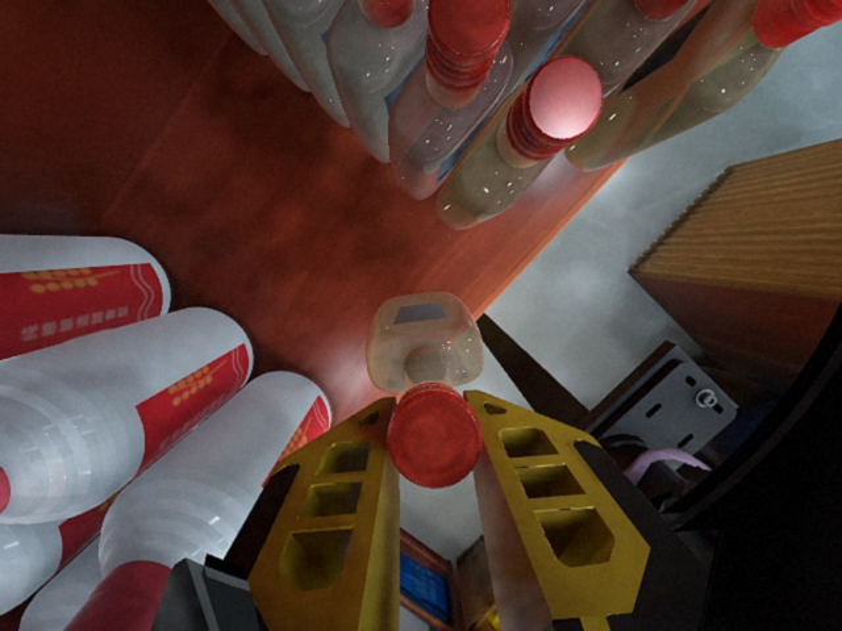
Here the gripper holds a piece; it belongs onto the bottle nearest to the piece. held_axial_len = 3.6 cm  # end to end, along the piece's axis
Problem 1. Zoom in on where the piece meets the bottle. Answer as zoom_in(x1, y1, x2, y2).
zoom_in(290, 290, 550, 550)
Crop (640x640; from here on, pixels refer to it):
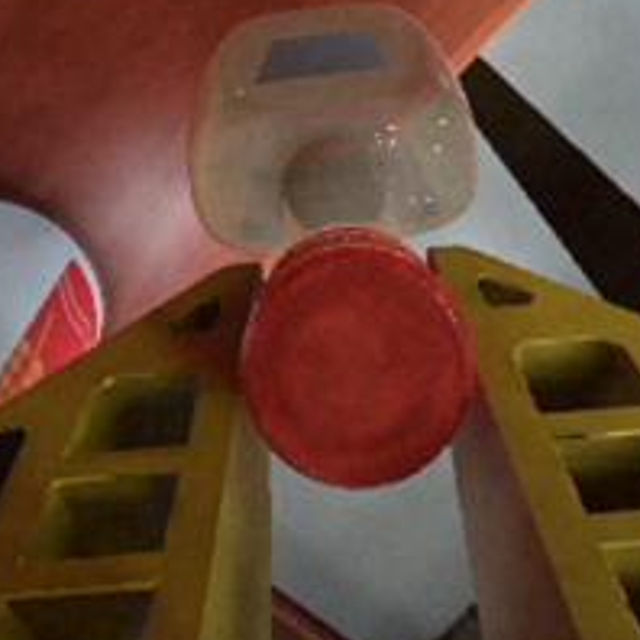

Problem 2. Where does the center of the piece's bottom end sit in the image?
[348, 298]

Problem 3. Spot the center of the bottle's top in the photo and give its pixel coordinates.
[343, 265]

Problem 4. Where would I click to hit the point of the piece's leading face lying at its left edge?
[273, 306]

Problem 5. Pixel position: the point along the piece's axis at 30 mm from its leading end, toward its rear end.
[354, 352]

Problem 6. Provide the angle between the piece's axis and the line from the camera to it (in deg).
10°

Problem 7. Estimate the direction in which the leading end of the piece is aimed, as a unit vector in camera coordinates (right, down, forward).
[0.01, 0.11, 0.99]

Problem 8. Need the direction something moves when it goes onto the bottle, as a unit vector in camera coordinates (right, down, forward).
[-0.02, -0.21, 0.98]

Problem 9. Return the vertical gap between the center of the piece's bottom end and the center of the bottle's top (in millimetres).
6 mm

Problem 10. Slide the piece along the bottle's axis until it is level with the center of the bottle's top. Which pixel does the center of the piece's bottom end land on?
[345, 277]

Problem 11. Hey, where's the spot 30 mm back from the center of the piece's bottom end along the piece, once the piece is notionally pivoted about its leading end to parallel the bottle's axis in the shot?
[363, 442]

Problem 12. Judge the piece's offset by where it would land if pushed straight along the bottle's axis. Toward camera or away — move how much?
2 mm toward the camera.

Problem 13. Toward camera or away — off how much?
2 mm away from the camera.

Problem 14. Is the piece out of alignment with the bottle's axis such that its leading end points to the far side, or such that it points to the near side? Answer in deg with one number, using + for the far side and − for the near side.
18

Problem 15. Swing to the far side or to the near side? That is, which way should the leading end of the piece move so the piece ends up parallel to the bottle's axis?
near side
